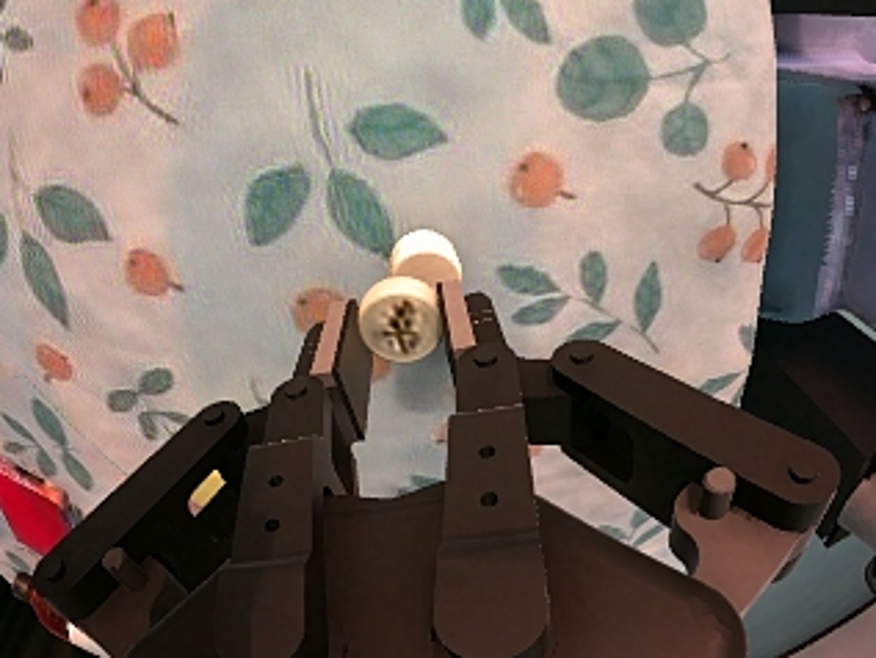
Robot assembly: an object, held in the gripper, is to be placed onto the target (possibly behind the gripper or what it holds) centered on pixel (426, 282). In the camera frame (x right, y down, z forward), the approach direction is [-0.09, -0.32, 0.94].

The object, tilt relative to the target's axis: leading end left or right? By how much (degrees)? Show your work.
Leading end at (402, 312)
10 mm back along its center line: (401, 329)
If it were straight, that would be at (401, 330)
The difference has a component of 0.2 px left
At about 3.63 px/mm, that's 0.2 / 3.63 = 0.1 mm
Its back end leans asin(0.1 / 10) = 1° that way, so its leading end points right
Answer: 1 deg right
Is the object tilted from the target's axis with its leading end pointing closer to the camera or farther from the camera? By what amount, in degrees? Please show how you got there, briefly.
Leading end at (402, 312)
10 mm back along its center line: (401, 329)
If it were straight, that would be at (401, 330)
The difference has a component of 1.0 px closer to the camera
At about 3.03 px/mm, that's 1.0 / 3.03 = 0.3 mm
Its back end leans asin(0.3 / 10) = 2° that way, so its leading end points farther from the camera
Answer: 2 deg farther
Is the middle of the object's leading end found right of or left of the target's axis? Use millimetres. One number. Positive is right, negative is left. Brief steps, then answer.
Leading end at (402, 312), target at (426, 282)
Gap along the axis ≈ 23.2 mm
Pushed straight on, it lands at (403, 276)
Its miss has a component of 23.2 px left
Scale that way ≈ 2.97 px/mm
Offset = 23.2 / 2.97 = 7.8 mm
Answer: -7.8
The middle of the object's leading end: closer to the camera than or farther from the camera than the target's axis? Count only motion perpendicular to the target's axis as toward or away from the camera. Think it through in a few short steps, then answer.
Leading end at (402, 312), target at (426, 282)
Gap along the axis ≈ 23.2 mm
Pushed straight on, it lands at (403, 276)
Its miss has a component of 6.0 px closer to the camera
Scale that way ≈ 2.64 px/mm
Offset = 6.0 / 2.64 = 2.3 mm
Answer: Closer
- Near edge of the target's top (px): (426, 249)
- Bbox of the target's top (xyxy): [391, 250, 461, 312]
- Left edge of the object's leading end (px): (361, 312)
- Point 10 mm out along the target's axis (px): (427, 296)
